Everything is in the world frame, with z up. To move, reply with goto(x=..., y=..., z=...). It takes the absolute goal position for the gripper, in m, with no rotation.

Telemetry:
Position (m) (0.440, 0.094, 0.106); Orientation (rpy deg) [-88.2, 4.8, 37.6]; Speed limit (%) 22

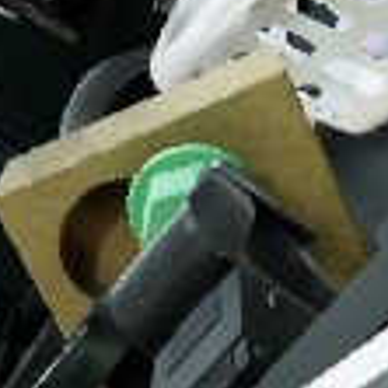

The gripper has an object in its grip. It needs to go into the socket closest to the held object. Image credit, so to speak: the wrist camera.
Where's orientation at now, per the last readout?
[-88.2, 4.8, 37.6]
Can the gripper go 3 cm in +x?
goto(x=0.470, y=0.094, z=0.106)
